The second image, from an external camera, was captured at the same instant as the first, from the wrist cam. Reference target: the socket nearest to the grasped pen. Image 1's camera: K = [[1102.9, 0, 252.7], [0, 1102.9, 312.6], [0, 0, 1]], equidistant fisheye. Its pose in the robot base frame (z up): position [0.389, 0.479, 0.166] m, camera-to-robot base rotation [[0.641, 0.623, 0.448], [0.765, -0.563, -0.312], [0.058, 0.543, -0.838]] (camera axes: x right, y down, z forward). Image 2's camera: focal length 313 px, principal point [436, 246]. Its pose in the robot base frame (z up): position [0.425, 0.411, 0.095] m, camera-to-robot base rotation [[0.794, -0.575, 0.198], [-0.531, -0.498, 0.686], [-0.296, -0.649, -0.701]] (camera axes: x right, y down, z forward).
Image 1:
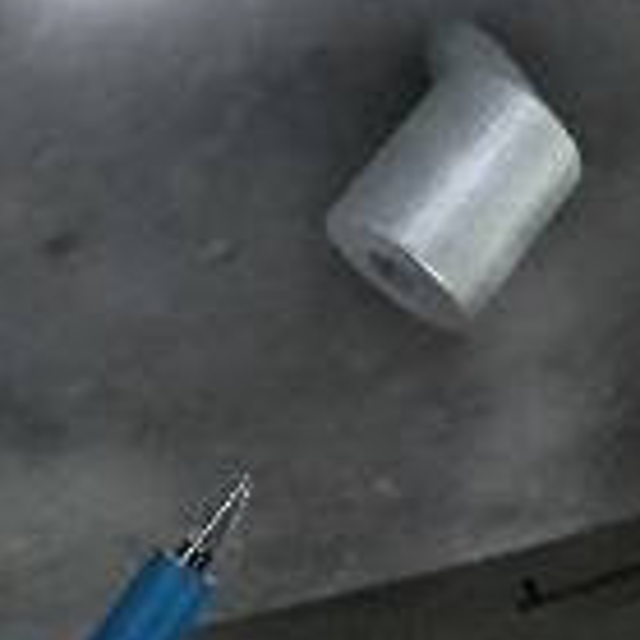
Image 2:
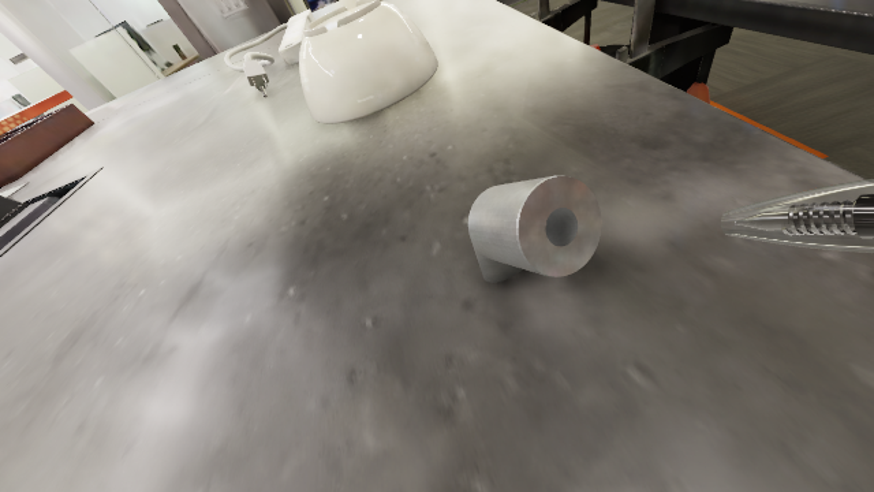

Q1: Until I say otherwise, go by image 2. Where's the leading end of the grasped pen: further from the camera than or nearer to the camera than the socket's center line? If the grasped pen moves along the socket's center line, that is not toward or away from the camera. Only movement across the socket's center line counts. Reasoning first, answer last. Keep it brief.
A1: Image 2: leading end at [728, 222], socket at [562, 227]
Image 1: leading end at [246, 475], socket at [394, 274]
Let g be the gap along the axis, d the offset away from image 2's camera, and s the offset downward in image 2
s ≈ -2.1 mm
In image 2 it looks 21.5 mm out along the axis: 0.64 g + 0.77 d + 0.02 s = 21.5
In image 1 it looks 33.4 mm out along the axis: 0.97 g + 0.24 d + 0.1 s = 33.4
Solving: g = 34.9 mm, d = -1.0 mm
Answer: nearer
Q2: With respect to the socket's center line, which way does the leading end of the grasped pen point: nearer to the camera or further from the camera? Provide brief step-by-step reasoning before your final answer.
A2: Leading end at [728, 222]
10 mm back along its center line: [839, 217]
If it were straight, that would be at [836, 225]
The difference has a component of 2.8 px further from the camera
At about 5.01 px/mm, that's 2.8 / 5.01 = 0.6 mm
Its tail end leans asin(0.6 / 10) = 3° that way, so its leading end points nearer to the camera
Answer: nearer
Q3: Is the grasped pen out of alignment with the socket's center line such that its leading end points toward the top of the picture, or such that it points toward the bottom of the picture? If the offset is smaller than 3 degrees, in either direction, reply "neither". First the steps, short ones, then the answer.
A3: Leading end at [728, 222]
10 mm back along its center line: [839, 217]
If it were straight, that would be at [836, 225]
The difference has a component of 8.5 px toward the top of the picture
At about 9.22 px/mm, that's 8.5 / 9.22 = 0.9 mm
Its tail end leans asin(0.9 / 10) = 5° that way, so its leading end points toward the bottom of the picture
Answer: down
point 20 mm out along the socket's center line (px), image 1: [306, 383]
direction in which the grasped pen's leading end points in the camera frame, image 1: [0.55, -0.83, 0.15]
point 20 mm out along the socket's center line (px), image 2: [635, 232]
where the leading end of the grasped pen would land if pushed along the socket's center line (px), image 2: [558, 218]
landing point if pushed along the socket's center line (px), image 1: [405, 278]
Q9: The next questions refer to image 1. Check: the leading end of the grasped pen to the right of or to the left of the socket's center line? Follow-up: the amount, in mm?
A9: right, 1.5 mm
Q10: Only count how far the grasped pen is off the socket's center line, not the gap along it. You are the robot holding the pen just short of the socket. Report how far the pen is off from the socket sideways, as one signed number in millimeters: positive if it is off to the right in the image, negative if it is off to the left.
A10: +1.5 mm
